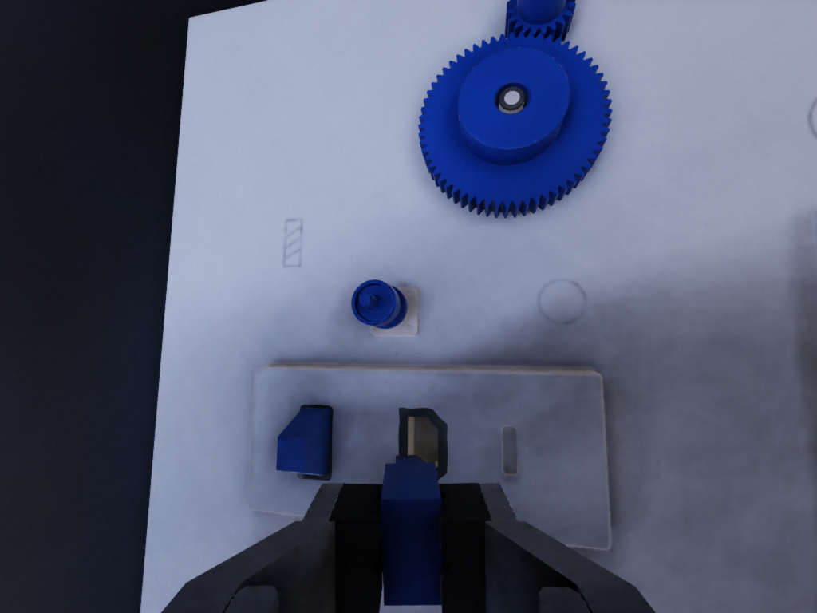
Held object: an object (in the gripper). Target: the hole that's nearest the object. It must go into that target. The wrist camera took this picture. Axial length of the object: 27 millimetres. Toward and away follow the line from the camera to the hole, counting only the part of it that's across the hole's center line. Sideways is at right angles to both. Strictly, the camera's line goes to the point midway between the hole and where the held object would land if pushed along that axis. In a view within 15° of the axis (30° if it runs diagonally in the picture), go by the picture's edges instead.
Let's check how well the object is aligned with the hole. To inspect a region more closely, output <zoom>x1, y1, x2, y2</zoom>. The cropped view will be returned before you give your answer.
<zoom>270, 390, 470, 590</zoom>
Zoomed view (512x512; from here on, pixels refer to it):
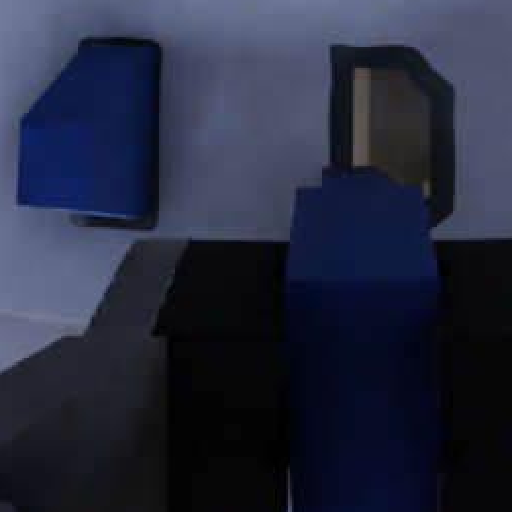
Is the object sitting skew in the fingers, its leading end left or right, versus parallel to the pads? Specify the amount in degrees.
left, 1°
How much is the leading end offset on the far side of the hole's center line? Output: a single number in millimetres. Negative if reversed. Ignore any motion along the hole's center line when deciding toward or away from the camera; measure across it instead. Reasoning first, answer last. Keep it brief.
Leading end at (362, 243), hole at (390, 144)
Gap along the axis ≈ 16.0 mm
Pushed straight in, it lands at (387, 193)
Its miss has a component of 42.8 px away from the camera
Scale that way ≈ 8.01 px/mm
Offset = 42.8 / 8.01 = 5.3 mm
So: 5.3
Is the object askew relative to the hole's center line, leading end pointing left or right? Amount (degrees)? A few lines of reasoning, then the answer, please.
Leading end at (362, 243)
20 mm back along its center line: (362, 360)
If it were straight, that would be at (316, 333)
The difference has a component of 53.5 px right
At about 12.28 px/mm, that's 53.5 / 12.28 = 4.4 mm
Its back end leans asin(4.4 / 20) = 13° that way, so its leading end points left
So: left, 13°
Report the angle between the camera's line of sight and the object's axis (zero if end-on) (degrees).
26°
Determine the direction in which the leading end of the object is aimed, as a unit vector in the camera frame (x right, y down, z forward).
[0.01, 0.01, 1.00]
